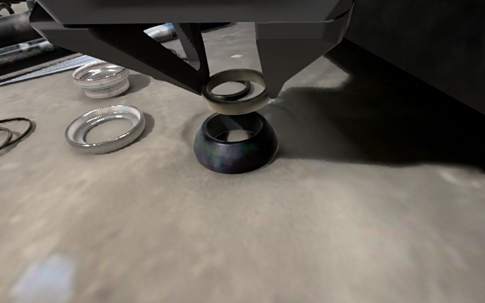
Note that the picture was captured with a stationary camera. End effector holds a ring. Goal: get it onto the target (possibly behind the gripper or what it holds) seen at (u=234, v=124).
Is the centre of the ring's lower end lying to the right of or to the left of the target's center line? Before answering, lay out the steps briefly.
Lower end at [237, 95], target at [234, 124]
Gap along the axis ≈ 15.5 mm
Pushed straight on, it lands at [239, 120]
Its miss has a component of 5.6 px to the right
Scale that way ≈ 1.85 px/mm
Offset = 5.6 / 1.85 = 3.0 mm
Final answer: right
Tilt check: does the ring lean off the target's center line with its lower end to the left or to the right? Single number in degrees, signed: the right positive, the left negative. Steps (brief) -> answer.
Lower end at [237, 95]
10 mm back along its center line: [235, 77]
If it were straight, that would be at [235, 76]
The difference has a component of 0.4 px to the left
At about 2.06 px/mm, that's 0.4 / 2.06 = 0.2 mm
Its rear end leans asin(0.2 / 10) = 1° that way, so its lower end points to the right
Final answer: +1
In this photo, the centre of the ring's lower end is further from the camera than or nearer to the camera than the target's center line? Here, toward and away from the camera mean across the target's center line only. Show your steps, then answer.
Lower end at [237, 95], target at [234, 124]
Gap along the axis ≈ 15.5 mm
Pushed straight on, it lands at [239, 120]
Its miss has a component of 3.0 px further from the camera
Scale that way ≈ 1.01 px/mm
Offset = 3.0 / 1.01 = 3.0 mm
Final answer: further
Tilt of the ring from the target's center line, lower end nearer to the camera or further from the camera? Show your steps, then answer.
If it were straight, the ring would be seen about 63° from end-on
It's seen about 59° from end-on
Its rear end leans 63 - 59 = 4° nearer to the camera, so its lower end points further from the camera
Final answer: further
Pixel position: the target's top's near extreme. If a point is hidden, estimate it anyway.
[235, 145]
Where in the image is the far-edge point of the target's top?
[232, 107]
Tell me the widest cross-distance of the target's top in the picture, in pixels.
69 px
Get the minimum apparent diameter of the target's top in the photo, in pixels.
37 px
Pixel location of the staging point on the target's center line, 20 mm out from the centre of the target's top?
[230, 90]
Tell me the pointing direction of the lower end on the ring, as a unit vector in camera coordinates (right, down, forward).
[0.08, 0.73, 0.68]
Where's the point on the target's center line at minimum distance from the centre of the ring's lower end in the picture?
[231, 98]
